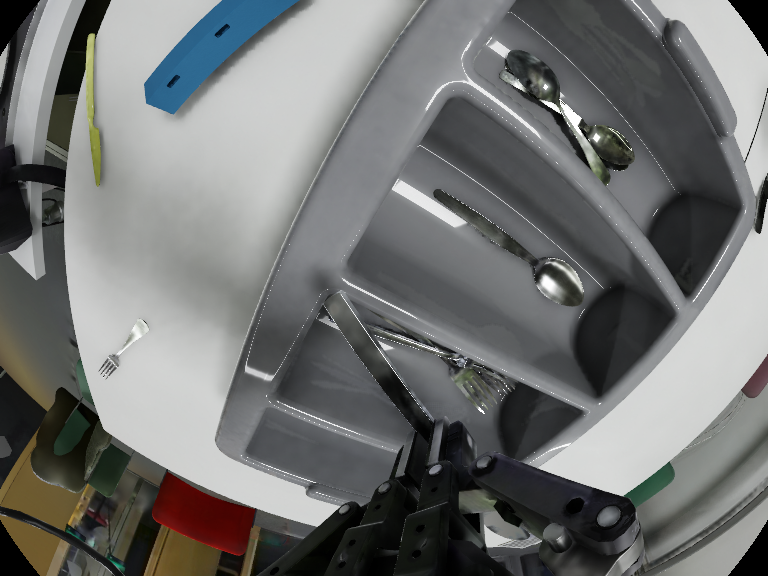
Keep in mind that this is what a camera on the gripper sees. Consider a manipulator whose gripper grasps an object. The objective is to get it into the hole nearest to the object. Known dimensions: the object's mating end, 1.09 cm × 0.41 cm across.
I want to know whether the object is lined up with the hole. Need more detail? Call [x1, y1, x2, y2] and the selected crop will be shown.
[60, 0, 530, 470]
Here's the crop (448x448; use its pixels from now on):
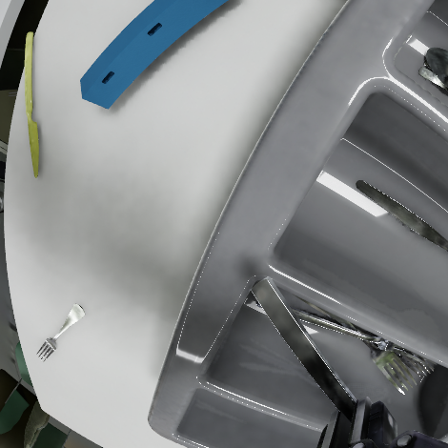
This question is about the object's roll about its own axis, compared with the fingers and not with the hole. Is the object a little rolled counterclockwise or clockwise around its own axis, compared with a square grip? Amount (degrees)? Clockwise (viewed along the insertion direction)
clockwise, 0.5 deg
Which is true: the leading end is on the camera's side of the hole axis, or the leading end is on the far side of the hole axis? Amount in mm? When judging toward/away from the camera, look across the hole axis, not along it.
far side, 5.5 mm
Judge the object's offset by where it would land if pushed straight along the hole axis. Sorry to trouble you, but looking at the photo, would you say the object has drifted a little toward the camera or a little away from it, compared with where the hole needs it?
away
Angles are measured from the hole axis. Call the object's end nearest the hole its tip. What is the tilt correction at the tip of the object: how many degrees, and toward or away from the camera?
10.7° away from the camera
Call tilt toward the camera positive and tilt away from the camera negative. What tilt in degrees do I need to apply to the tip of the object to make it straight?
-10.7°
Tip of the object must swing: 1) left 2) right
2
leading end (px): (259, 282)
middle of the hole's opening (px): (154, 29)
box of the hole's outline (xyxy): [146, 22, 162, 36]
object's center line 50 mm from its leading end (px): (322, 369)
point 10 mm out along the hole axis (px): (157, 35)
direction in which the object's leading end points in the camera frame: [-0.56, -0.82, -0.12]
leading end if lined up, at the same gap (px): (277, 270)
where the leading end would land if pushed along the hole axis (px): (145, 40)
